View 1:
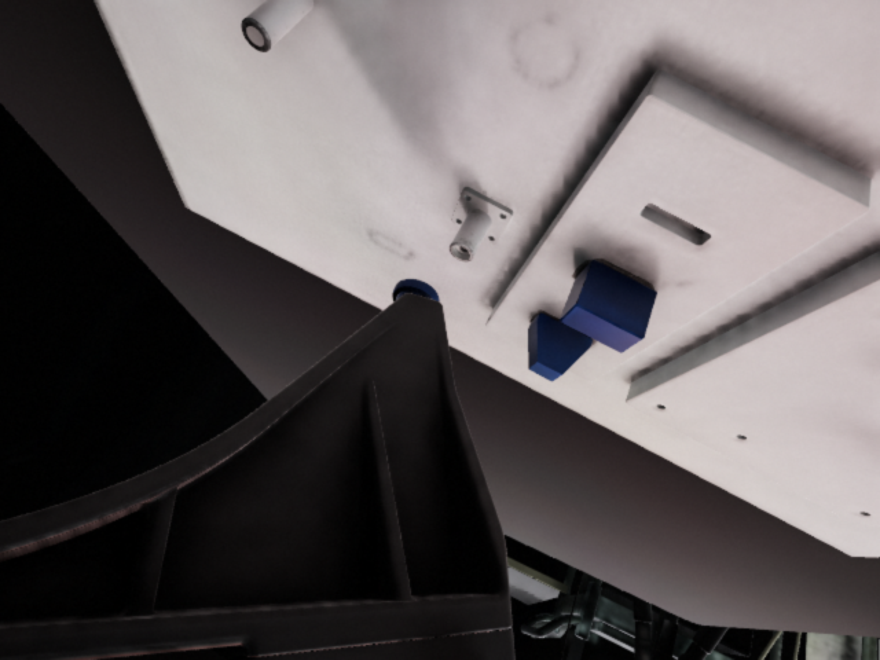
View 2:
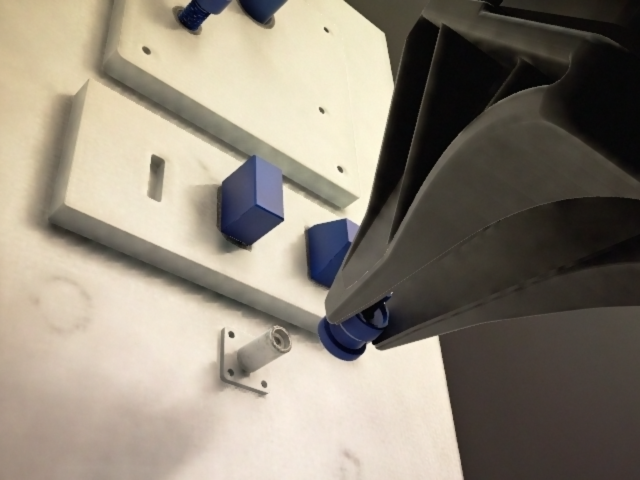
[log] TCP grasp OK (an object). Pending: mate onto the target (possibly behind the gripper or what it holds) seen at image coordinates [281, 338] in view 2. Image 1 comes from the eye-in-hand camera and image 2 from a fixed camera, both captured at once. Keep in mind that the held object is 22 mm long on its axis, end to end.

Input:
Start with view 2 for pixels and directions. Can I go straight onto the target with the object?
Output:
No. Tilt the object's back end 11.9° down in the image and 2.6° away from the camera, pivoting on its leading end. Shift the object 8.1 mm up in the image and 0.7 mm toward the camera. Then slide it straight on.

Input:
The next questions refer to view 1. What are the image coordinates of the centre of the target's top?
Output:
(460, 253)

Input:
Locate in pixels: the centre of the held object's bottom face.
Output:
(417, 294)

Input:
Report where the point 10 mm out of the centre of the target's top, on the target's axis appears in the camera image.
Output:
(447, 277)

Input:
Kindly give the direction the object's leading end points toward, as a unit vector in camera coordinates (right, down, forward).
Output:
[0.26, -0.77, 0.58]

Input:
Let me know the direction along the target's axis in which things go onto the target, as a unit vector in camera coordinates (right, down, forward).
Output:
[0.42, -0.79, 0.44]

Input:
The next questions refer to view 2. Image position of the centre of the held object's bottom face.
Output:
(338, 339)

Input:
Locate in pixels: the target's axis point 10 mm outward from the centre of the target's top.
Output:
(305, 324)

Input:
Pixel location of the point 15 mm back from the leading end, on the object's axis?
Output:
(370, 307)

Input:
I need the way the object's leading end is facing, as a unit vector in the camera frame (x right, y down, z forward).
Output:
[-0.54, 0.63, 0.56]

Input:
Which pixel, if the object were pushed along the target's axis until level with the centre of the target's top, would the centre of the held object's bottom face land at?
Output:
(297, 363)

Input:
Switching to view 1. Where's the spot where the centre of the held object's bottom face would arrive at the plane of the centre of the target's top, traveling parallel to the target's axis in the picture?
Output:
(440, 254)

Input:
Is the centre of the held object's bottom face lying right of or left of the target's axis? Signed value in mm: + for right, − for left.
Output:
-5.4

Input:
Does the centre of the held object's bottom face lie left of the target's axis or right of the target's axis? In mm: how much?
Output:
left, 5.4 mm
